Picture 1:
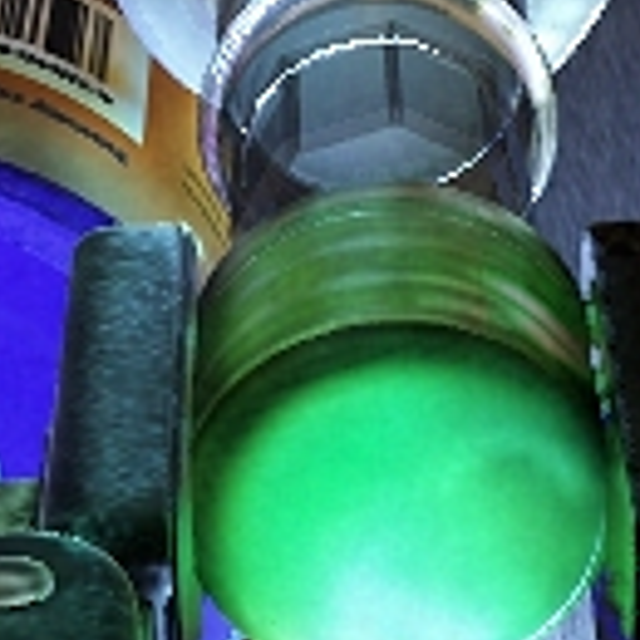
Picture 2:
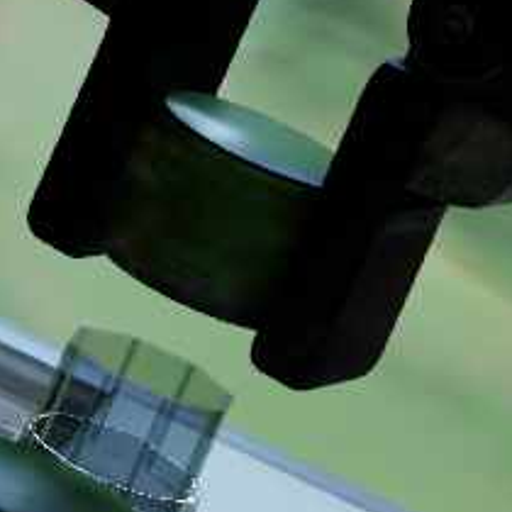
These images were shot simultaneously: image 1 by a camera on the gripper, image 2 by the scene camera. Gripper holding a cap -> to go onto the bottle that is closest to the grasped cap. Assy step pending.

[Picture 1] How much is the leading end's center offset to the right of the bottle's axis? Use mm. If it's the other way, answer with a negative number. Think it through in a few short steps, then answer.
Leading end at (389, 358), bottle at (386, 247)
Gap along the axis ≈ 11.1 mm
Pushed straight on, it lands at (384, 274)
Its miss has a component of 3.3 px to the left
Scale that way ≈ 15.16 px/mm
Offset = 3.3 / 15.16 = 0.2 mm
Answer: -0.2
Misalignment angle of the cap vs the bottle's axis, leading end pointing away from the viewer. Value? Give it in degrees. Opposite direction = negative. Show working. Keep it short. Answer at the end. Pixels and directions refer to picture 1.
Leading end at (389, 358)
10 mm back along its center line: (393, 443)
If it were straight, that would be at (395, 442)
The difference has a component of 0.1 px away from the viewer
At about 14.21 px/mm, that's 0.1 / 14.21 = 0.0 mm
Its tail end leans asin(0.0 / 10) = 0° that way
Answer: 0
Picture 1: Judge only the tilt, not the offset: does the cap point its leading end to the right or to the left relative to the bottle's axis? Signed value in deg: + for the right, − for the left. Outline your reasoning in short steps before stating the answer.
Leading end at (389, 358)
10 mm back along its center line: (393, 443)
If it were straight, that would be at (395, 442)
The difference has a component of 1.7 px to the left
At about 16.7 px/mm, that's 1.7 / 16.7 = 0.1 mm
Its tail end leans asin(0.1 / 10) = 1° that way, so its leading end points to the right
Answer: 1
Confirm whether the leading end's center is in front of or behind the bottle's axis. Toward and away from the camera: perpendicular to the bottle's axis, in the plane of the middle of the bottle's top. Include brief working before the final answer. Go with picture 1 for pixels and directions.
Picture 1: leading end at (389, 358), bottle at (386, 247)
Picture 2: leading end at (199, 280), bottle at (151, 368)
Let g be the gap along the axis, d the offset away from picture 1's camera, and s the offset to the right in picture 1
s ≈ -0.2 mm
In picture 1 it looks 7.0 mm out along the axis: 0.47 g + 0.88 d = 7.0
In picture 2 it looks 11.1 mm out along the axis: 0.96 g + 0.26 d + 0.09 s = 11.1
Solving: g = 11.0 mm, d = 2.1 mm
Answer: behind
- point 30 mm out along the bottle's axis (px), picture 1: (402, 495)
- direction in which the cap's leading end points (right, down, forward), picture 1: [0.00, -0.46, 0.89]
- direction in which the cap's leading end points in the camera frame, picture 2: [-0.39, 0.88, 0.27]
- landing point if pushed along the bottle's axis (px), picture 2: (160, 367)
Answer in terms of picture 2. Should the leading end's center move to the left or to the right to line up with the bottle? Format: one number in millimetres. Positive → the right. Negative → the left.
-0.9
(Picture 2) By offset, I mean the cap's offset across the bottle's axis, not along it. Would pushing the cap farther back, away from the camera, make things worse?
Yes
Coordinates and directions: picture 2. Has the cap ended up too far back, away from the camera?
Yes
